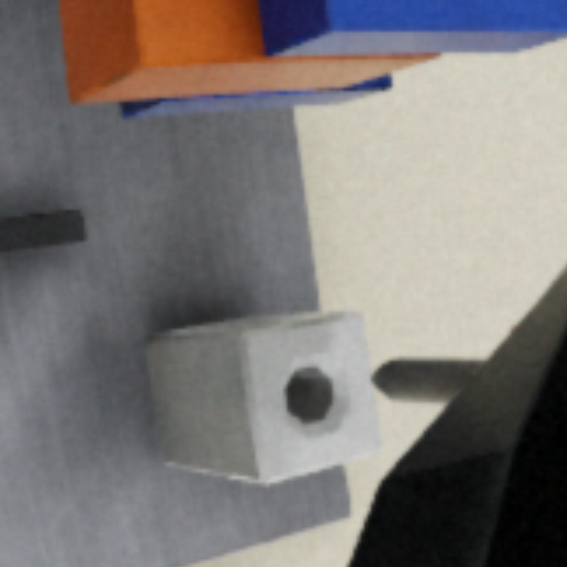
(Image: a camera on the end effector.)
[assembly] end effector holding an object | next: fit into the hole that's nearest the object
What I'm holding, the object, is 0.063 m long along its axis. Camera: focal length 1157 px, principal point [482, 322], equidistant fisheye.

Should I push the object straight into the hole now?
No. Move the object 2.9 mm down in the image. Then guide it straight in.

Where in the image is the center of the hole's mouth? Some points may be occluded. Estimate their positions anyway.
[316, 395]

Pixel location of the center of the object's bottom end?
[377, 378]

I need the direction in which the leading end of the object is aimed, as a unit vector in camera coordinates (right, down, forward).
[-0.65, 0.02, 0.76]

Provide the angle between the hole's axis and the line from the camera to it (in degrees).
33°

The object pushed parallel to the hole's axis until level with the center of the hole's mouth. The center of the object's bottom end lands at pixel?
[313, 376]

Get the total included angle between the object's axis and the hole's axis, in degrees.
1°
